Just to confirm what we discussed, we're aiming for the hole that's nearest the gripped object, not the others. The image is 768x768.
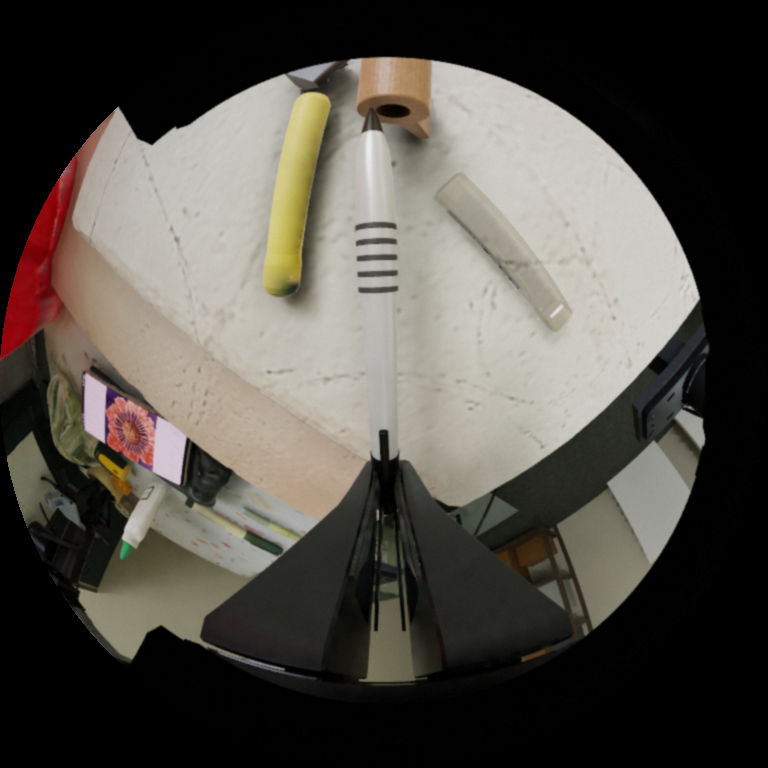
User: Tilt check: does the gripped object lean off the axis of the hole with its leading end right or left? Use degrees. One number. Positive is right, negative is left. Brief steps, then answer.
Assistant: Leading end at (371, 107)
50 mm back along its center line: (377, 277)
If it were straight, that would be at (361, 275)
The difference has a component of 16.4 px right
At about 3.78 px/mm, that's 16.4 / 3.78 = 4.3 mm
Its tail end leans asin(4.3 / 50) = 5° that way, so its leading end points left
Final answer: -5
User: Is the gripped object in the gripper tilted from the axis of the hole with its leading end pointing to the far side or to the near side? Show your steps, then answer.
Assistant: Leading end at (371, 107)
50 mm back along its center line: (377, 277)
If it were straight, that would be at (361, 275)
The difference has a component of 2.8 px to the near side
At about 0.53 px/mm, that's 2.8 / 0.53 = 5.3 mm
Its tail end leans asin(5.3 / 50) = 6° that way, so its leading end points to the far side
Final answer: far side
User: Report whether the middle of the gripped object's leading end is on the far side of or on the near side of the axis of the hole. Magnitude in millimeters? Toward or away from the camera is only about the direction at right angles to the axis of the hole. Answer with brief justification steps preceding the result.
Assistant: Leading end at (371, 107), hole at (393, 111)
Gap along the axis ≈ 1.6 mm
Pushed straight in, it lands at (371, 103)
Its miss has a component of 6.7 px to the near side
Scale that way ≈ 1.45 px/mm
Offset = 6.7 / 1.45 = 4.6 mm
Final answer: near side, 4.6 mm
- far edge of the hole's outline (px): (392, 117)
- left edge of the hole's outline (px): (375, 110)
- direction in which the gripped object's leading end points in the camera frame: [-0.03, -0.90, -0.43]
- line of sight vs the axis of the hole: 62°
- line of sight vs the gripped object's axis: 56°
